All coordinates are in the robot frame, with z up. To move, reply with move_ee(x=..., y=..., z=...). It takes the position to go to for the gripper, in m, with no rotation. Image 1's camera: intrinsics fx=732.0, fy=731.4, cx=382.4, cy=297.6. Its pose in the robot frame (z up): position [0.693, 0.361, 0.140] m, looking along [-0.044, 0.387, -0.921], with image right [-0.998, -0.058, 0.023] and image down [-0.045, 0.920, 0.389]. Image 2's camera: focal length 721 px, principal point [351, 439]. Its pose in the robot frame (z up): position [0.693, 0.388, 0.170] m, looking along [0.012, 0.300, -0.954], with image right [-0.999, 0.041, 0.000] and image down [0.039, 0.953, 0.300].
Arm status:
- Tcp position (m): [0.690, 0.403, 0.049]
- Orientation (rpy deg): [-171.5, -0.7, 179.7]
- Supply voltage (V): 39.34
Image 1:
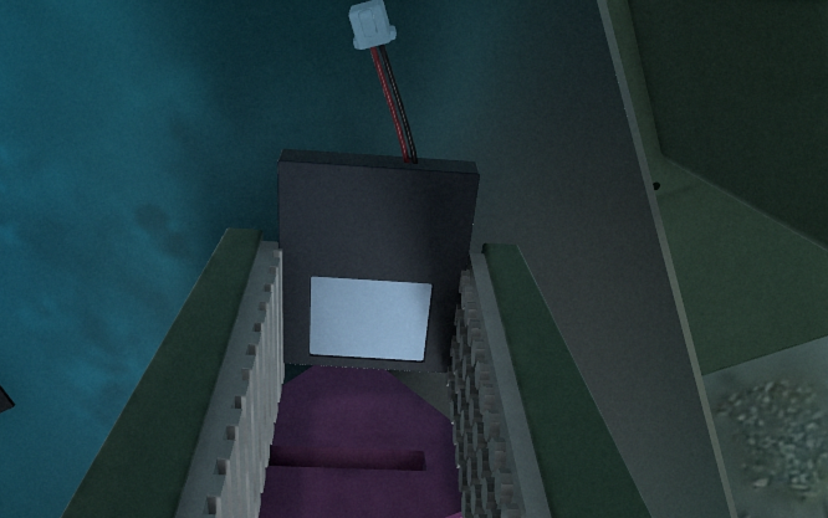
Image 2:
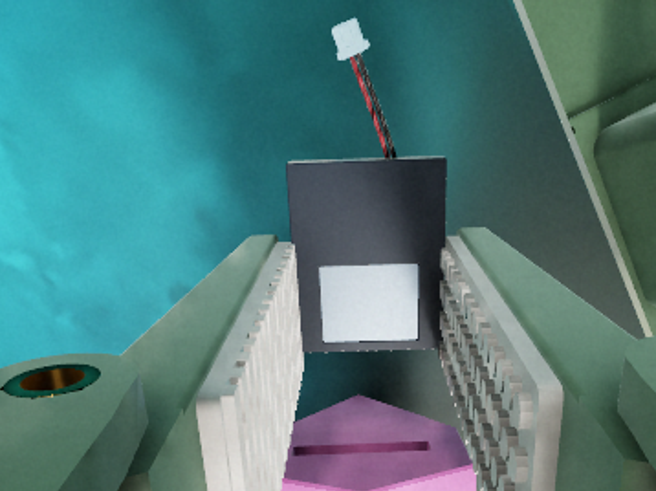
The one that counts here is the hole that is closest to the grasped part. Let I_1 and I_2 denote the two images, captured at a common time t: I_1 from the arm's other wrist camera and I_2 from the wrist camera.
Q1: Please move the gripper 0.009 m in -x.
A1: move_ee(x=0.681, y=0.403, z=0.049)
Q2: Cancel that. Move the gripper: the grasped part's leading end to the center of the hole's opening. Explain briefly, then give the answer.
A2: Now at [0.690, 0.403, 0.049]
Move by [0.002, 0.020, -0.003]
x: 0.690 + 0.002 = 0.692
y: 0.403 + 0.020 = 0.423
z: 0.049 - 0.003 = 0.046
Final answer: move_ee(x=0.692, y=0.423, z=0.046)
